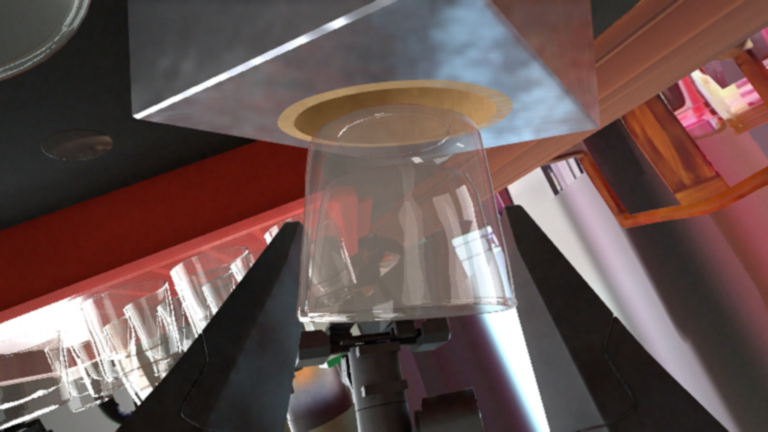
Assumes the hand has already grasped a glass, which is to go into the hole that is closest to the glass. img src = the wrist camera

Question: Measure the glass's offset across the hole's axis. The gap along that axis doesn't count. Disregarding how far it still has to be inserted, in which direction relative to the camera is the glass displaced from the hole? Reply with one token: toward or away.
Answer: toward
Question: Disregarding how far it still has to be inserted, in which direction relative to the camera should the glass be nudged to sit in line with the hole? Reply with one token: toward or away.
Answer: away
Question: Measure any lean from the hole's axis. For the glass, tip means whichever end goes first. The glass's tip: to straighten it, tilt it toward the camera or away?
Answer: Toward, by 9°.
